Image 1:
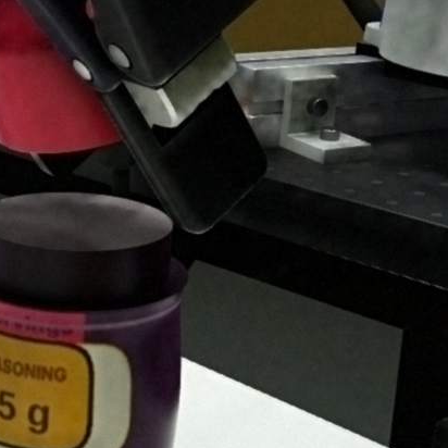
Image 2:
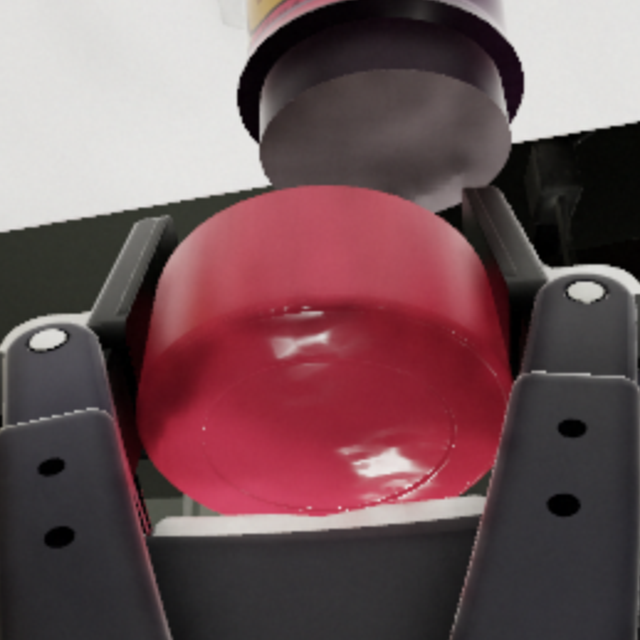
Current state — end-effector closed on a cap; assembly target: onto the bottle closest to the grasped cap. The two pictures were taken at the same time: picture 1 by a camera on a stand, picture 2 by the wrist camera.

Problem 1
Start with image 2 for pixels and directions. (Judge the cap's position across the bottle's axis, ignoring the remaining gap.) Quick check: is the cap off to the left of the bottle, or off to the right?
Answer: It's off to the left.
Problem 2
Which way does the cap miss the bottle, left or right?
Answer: left
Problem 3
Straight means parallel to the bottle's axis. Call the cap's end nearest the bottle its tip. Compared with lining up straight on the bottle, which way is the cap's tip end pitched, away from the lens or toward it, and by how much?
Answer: Away from the lens, 21°
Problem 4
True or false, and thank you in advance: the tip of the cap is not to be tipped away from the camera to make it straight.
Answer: True
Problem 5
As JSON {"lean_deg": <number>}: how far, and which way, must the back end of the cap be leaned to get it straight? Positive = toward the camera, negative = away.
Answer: {"lean_deg": -21}
